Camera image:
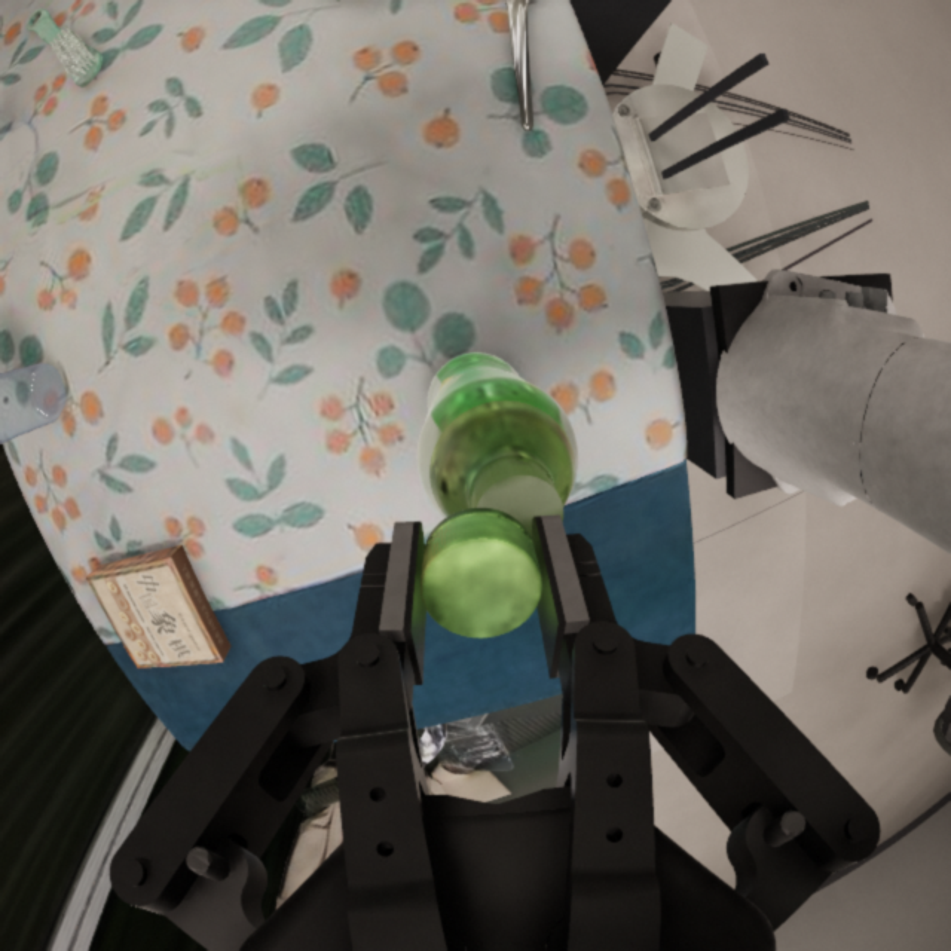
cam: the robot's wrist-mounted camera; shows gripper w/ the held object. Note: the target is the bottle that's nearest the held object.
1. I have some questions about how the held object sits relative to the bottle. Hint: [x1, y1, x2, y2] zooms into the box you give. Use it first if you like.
[370, 420, 640, 690]
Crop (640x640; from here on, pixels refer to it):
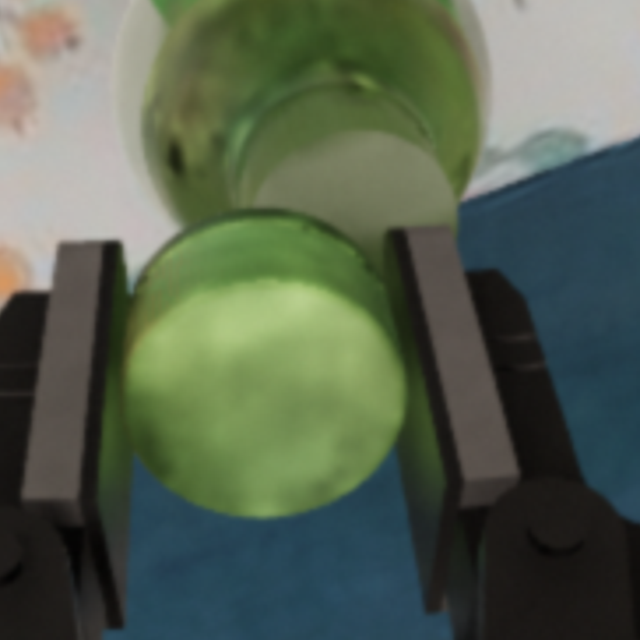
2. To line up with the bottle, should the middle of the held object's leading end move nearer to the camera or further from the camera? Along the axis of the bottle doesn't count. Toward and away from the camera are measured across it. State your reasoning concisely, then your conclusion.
Leading end at (259, 328), bottle at (354, 231)
Gap along the axis ≈ 7.5 mm
Pushed straight on, it lands at (255, 298)
Its miss has a component of 41.6 px further from the camera
Scale that way ≈ 7.54 px/mm
Offset = 41.6 / 7.54 = 5.5 mm
Answer: nearer
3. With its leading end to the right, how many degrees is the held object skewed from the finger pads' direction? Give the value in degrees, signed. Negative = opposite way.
0
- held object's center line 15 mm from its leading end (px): (263, 399)
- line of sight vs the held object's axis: 29 deg
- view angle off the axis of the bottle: 26 deg
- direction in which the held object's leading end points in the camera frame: [-0.02, -0.33, 0.94]
